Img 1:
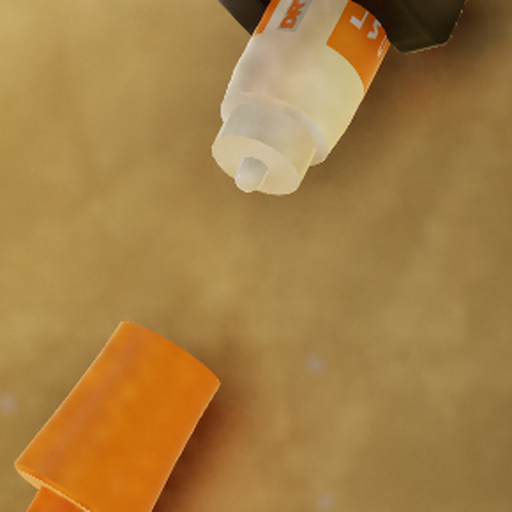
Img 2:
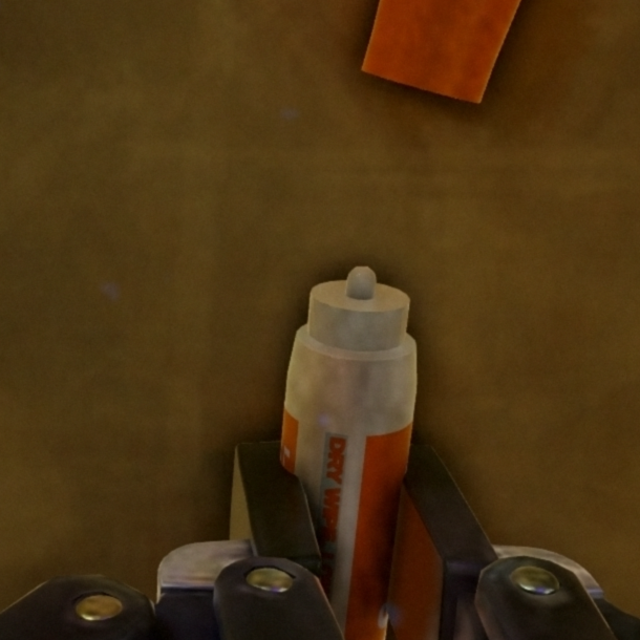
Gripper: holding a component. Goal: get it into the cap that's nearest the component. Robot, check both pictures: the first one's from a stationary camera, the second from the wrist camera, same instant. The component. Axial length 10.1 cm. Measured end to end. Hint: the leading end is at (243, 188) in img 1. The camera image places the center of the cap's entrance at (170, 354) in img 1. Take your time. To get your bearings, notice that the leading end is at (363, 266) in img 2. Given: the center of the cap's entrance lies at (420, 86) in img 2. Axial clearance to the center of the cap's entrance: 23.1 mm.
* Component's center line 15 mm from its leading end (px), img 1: (289, 100)
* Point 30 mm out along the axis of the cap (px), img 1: (289, 169)
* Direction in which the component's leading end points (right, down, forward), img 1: [-0.46, 0.81, -0.36]
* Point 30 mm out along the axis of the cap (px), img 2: (348, 307)
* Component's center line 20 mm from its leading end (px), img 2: (348, 408)
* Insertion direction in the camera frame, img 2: [0.25, -0.92, -0.31]
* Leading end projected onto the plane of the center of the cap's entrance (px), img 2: (420, 88)
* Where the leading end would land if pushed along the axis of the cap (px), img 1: (149, 333)

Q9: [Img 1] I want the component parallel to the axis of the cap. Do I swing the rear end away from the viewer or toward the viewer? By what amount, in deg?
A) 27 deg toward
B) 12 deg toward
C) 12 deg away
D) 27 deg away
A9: B

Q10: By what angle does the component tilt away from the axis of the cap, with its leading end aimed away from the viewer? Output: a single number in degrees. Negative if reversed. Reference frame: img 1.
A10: -12

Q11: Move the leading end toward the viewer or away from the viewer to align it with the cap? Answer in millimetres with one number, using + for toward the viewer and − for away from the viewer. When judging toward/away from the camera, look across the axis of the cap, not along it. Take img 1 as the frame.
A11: -4.2

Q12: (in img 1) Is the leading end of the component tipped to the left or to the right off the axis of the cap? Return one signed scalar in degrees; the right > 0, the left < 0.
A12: 5

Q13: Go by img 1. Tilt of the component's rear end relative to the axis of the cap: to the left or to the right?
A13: Left
